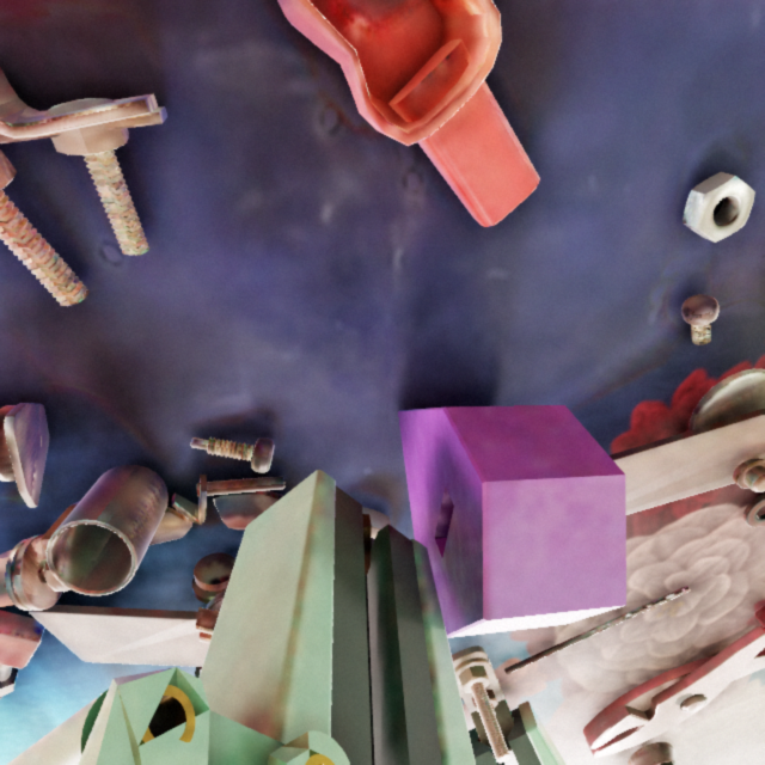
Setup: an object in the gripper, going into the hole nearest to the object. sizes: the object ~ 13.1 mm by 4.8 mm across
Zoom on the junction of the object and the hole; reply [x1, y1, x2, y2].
[300, 440, 460, 600]
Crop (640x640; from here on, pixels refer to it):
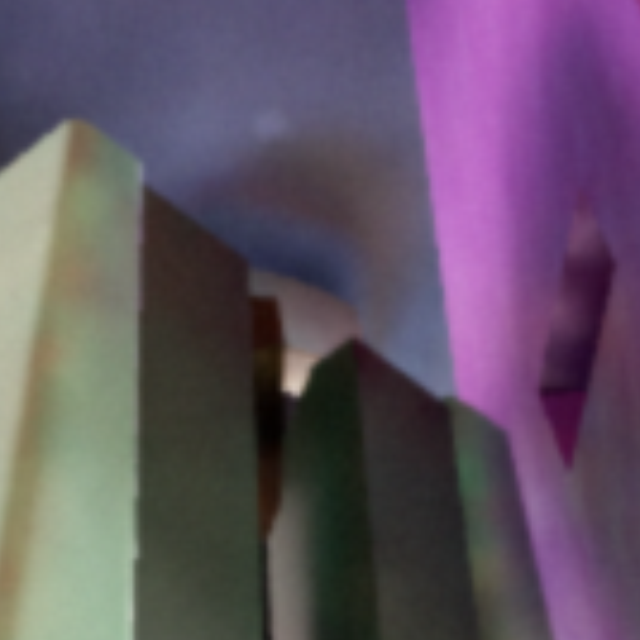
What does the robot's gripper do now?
Tilt the object's tail end 6.0° nearer to the camera, pivoting on its leading end. Roll it 4.1° clockwise, as seen from its tail end. Move the object 3 mm toward the top of the picture and 8 mm nearer to the camera. Then guide it straight in.
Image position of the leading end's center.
(278, 419)
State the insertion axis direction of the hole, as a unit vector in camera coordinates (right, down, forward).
[0.97, -0.01, 0.23]
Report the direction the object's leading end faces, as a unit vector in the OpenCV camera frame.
[0.99, -0.03, 0.13]
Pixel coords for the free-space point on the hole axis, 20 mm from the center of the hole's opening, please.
(182, 357)
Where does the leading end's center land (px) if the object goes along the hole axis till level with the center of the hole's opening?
(530, 401)
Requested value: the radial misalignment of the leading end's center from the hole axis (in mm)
9 mm
